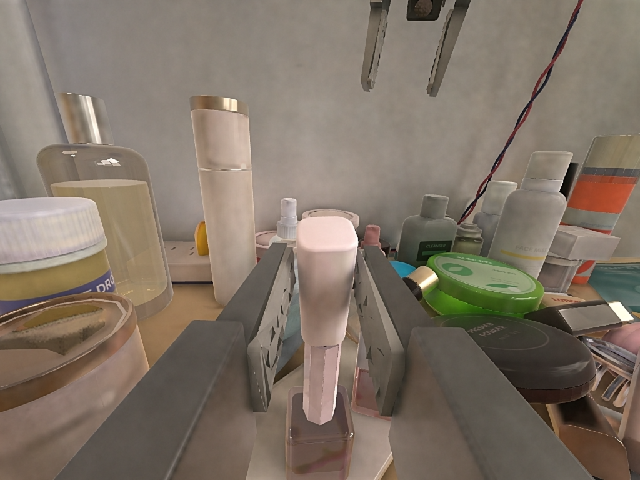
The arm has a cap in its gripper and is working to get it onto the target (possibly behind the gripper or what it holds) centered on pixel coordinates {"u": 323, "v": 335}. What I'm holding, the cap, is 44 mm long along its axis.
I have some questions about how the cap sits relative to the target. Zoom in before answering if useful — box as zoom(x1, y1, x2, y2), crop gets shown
zoom(230, 190, 410, 370)
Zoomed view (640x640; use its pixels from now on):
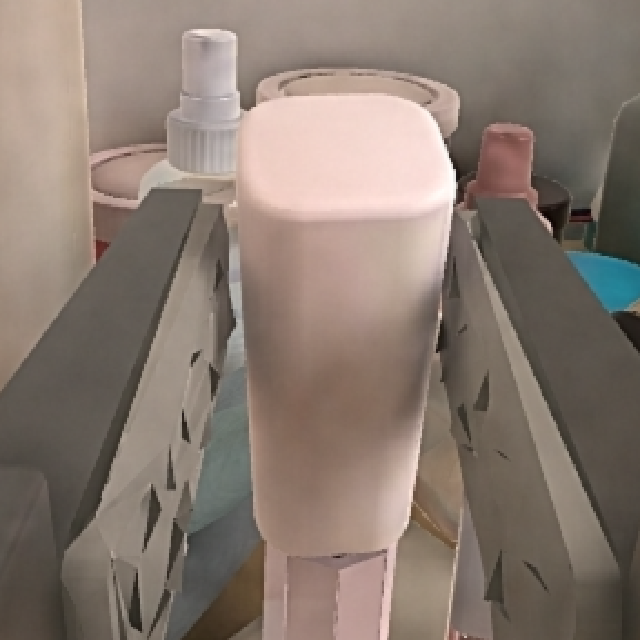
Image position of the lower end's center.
[329, 484]
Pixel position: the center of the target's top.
[333, 517]
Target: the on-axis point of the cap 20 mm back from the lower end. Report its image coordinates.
[334, 355]
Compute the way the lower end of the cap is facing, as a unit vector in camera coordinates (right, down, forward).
[-0.01, 0.81, 0.59]
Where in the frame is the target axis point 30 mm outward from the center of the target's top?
[348, 265]
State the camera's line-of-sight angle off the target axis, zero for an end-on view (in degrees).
48
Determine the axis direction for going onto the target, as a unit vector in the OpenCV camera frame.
[-0.04, 0.94, 0.34]
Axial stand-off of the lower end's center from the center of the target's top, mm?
4.1 mm
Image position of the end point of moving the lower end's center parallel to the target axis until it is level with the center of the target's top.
[328, 515]
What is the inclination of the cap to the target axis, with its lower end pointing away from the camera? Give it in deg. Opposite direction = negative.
16
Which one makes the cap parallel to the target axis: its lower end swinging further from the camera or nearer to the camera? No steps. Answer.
nearer
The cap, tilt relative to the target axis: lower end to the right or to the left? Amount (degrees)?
1° right
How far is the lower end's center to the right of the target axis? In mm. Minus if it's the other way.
-0.6
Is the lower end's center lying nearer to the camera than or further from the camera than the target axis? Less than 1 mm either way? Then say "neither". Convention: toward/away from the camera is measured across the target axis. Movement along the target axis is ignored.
neither
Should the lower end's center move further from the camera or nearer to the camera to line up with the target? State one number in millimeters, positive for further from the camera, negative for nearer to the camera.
-0.2
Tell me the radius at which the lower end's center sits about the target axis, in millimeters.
0.6
